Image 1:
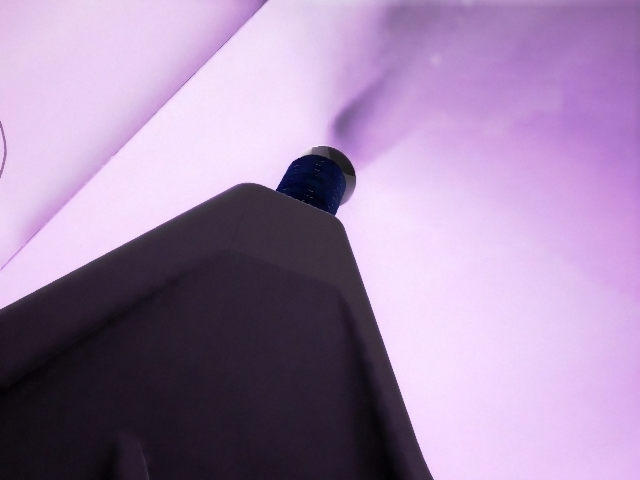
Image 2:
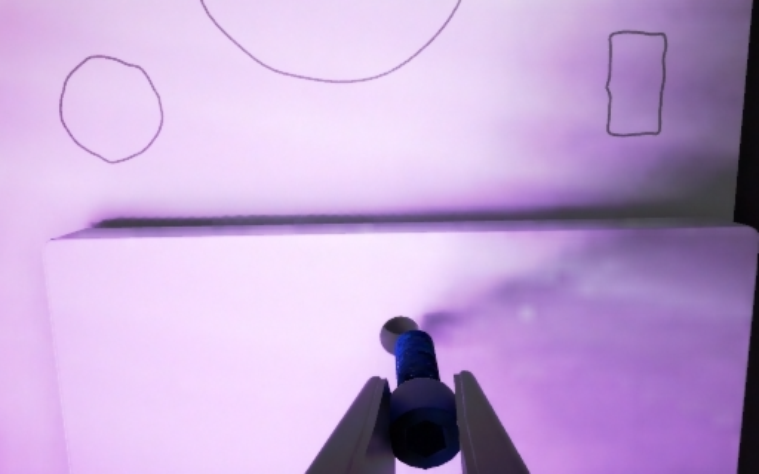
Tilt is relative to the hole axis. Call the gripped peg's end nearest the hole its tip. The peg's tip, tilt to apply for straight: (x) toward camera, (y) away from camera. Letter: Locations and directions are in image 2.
y

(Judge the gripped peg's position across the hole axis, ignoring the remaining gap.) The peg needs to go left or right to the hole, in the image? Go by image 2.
Left

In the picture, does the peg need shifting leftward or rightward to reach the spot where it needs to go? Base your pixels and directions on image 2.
It needs shifting leftward.
